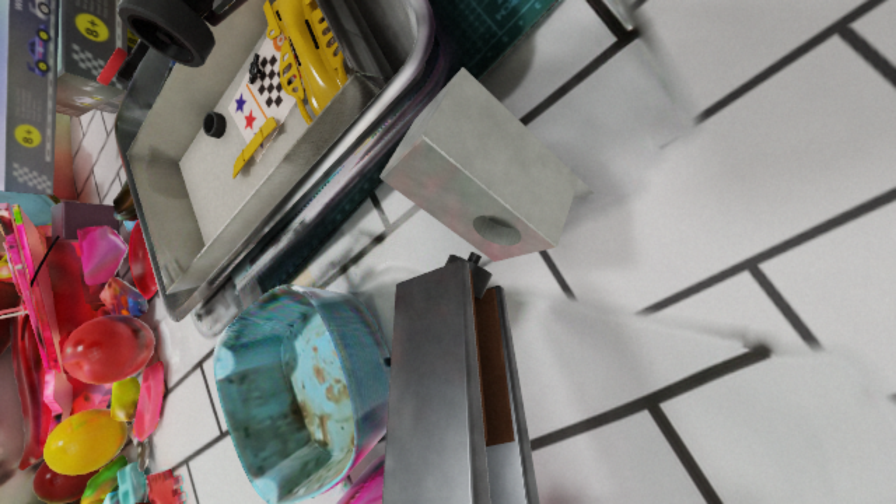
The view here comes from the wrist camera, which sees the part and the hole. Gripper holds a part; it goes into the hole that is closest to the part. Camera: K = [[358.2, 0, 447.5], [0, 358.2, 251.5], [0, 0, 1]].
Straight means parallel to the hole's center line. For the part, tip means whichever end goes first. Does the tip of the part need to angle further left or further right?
Further left
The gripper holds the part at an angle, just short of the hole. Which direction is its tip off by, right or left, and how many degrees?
Right, 3.3 degrees
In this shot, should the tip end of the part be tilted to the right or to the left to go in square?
It should be tilted to the left.
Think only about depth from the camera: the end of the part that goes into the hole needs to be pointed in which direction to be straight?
Away from the camera
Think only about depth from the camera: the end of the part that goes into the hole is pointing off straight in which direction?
Toward the camera
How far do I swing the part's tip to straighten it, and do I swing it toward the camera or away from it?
17.1°, away from the camera
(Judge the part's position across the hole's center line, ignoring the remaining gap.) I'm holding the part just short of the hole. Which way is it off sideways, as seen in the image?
Left.
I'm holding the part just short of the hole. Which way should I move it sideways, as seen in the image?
Right.
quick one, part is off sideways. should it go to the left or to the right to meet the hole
to the right
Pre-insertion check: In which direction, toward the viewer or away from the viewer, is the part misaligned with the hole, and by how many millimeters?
Away from the viewer, 2.2 mm
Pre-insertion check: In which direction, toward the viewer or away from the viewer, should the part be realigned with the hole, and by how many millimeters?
Toward the viewer, 2.2 mm
